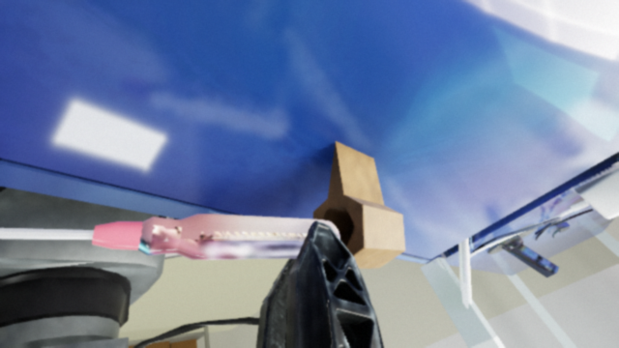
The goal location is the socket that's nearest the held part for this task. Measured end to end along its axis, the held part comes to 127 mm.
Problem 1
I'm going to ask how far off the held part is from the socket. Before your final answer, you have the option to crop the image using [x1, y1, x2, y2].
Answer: [160, 80, 390, 310]
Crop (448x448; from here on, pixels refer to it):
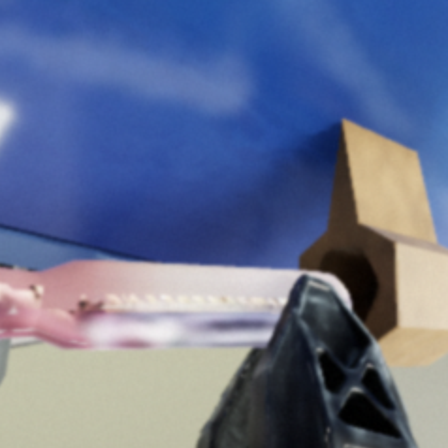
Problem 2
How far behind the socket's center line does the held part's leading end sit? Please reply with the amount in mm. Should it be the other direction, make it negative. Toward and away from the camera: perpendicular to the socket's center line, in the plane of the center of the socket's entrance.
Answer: 0
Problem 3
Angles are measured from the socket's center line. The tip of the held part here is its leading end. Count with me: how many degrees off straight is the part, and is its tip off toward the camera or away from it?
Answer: 7.9 degrees, toward the camera.
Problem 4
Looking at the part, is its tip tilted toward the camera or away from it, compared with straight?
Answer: toward
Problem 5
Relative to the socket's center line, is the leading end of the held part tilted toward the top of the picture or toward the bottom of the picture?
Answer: up
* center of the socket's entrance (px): [342, 287]
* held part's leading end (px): [336, 308]
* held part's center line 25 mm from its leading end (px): [248, 307]
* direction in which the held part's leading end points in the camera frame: [0.82, 0.15, 0.56]
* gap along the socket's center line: 2 mm
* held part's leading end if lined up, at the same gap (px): [338, 287]
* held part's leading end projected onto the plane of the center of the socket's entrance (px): [341, 309]
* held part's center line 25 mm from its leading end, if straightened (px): [258, 301]
